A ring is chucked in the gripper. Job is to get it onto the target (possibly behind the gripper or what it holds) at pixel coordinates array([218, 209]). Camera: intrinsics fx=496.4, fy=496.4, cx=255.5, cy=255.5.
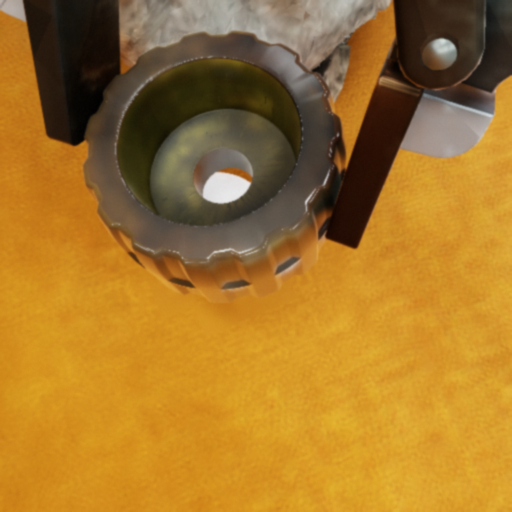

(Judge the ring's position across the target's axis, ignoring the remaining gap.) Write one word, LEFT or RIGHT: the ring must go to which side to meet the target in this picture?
LEFT
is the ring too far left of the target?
no
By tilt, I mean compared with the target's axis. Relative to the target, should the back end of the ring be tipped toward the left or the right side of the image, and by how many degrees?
Toward the right side, 11 degrees
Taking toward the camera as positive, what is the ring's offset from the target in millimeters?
-1 mm
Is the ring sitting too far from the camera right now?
Yes
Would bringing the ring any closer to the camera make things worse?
No
